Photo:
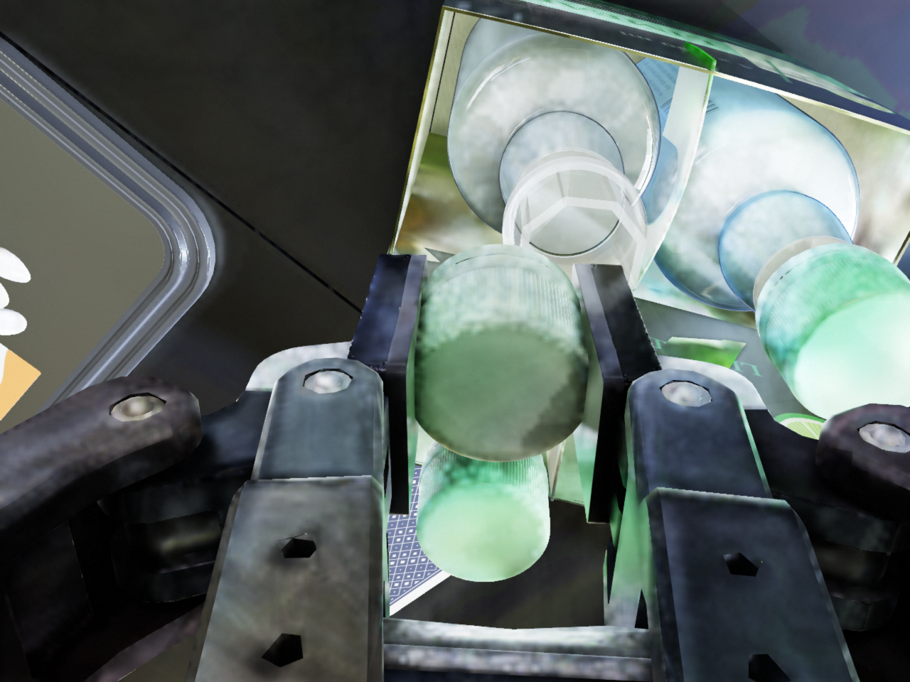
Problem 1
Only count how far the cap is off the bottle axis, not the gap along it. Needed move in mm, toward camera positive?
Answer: 5 mm
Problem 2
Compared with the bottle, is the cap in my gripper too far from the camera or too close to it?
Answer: It's too far from the camera.
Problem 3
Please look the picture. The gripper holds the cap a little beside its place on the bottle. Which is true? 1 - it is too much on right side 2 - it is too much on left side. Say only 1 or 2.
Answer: 2
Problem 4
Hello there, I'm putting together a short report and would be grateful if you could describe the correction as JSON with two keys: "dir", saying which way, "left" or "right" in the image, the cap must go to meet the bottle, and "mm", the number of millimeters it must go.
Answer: {"dir": "right", "mm": 14}
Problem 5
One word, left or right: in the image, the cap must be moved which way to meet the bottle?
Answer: right
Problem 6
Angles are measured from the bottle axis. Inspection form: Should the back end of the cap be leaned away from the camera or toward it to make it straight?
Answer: The back end should be leaned 5° toward the camera.
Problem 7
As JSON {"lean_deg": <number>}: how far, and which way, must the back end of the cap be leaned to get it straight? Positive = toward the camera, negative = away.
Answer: {"lean_deg": 5}
